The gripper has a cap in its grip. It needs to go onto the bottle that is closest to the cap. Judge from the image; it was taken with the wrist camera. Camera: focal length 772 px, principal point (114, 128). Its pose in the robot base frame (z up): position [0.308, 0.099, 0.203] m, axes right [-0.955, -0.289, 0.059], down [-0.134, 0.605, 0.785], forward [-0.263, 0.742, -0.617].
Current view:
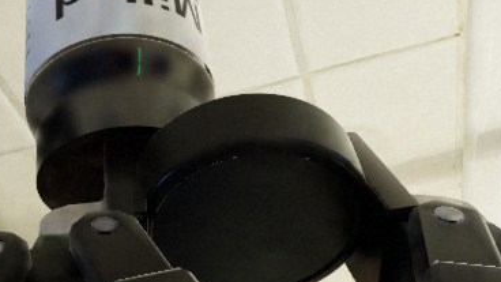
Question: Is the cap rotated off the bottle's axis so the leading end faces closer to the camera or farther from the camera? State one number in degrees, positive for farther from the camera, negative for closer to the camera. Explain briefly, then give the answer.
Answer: If it were straight, the cap would be seen about 57° from end-on
It's seen about 45° from end-on
Its back end leans 57 - 45 = 12° closer to the camera, so its leading end points farther from the camera
So: 12
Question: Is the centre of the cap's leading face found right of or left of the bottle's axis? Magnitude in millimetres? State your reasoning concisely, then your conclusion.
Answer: Leading end at (242, 179), bottle at (126, 182)
Gap along the axis ≈ 8.1 mm
Pushed straight on, it lands at (236, 147)
Its miss has a component of 113.3 px right
Scale that way ≈ 4.71 px/mm
Offset = 113.3 / 4.71 = 24.1 mm
So: 24.1 mm right
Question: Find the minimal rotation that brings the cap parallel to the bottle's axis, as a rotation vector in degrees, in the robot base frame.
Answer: [-11, -5, 0]
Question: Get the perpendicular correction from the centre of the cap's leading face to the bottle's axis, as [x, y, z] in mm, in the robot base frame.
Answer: [18.6, 17.0, 0.0]
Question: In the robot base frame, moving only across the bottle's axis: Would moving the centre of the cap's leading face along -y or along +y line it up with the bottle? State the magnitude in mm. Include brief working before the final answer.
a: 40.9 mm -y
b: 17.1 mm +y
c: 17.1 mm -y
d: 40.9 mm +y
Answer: Move right ≈ -24.0 mm, along [-0.90, -0.43, 0.00]
Move farther from the camera ≈ 7.5 mm, along [-0.43, 0.90, 0.00]
y: -24.0 × -0.43 + 7.5 × 0.9 = 17.1 mm
So: b
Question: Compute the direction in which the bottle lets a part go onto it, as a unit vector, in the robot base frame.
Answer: [0.00, 0.00, -1.00]
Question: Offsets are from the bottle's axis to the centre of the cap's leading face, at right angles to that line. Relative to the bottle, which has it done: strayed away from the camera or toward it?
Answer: toward
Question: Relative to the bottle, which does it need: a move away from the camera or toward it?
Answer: away
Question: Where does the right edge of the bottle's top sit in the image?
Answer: (218, 170)
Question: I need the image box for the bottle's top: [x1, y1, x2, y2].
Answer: [36, 126, 217, 228]
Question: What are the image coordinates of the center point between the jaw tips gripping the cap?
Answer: (227, 173)
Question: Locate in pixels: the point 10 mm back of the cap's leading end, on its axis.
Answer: (250, 215)
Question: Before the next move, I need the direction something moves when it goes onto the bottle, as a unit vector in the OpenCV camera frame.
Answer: [-0.06, -0.79, 0.62]
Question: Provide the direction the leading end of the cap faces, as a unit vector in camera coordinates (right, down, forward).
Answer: [-0.03, -0.64, 0.77]
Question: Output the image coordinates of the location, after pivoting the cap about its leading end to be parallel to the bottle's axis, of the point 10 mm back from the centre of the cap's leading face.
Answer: (251, 222)
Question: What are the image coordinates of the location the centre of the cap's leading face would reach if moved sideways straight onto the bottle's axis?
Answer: (129, 214)
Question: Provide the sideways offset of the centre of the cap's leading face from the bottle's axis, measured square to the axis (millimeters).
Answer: 25.2
